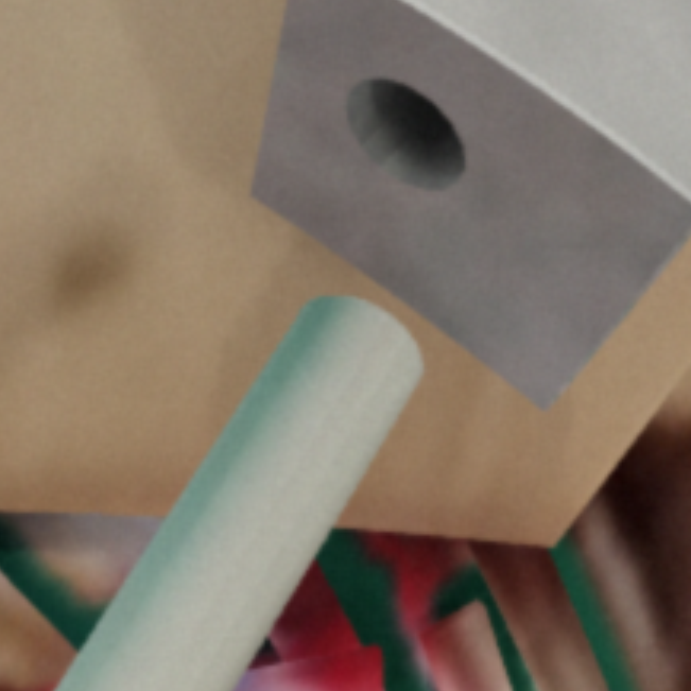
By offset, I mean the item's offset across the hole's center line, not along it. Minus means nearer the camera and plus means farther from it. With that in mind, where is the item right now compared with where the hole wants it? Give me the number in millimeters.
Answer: +3.5 mm
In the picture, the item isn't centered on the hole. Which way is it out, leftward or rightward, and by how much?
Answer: Rightward, 8.4 mm
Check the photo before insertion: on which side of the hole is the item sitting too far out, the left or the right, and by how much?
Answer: The right, 8.4 mm
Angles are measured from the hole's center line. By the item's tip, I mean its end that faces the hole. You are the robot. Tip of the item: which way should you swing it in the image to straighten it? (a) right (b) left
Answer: a
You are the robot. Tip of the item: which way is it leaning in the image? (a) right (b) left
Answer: b
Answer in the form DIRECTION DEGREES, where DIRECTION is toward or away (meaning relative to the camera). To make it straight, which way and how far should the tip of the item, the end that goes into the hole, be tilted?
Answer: toward 2
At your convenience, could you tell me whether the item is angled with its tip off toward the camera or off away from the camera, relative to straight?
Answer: Away
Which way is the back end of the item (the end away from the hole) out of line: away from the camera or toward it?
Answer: Toward it
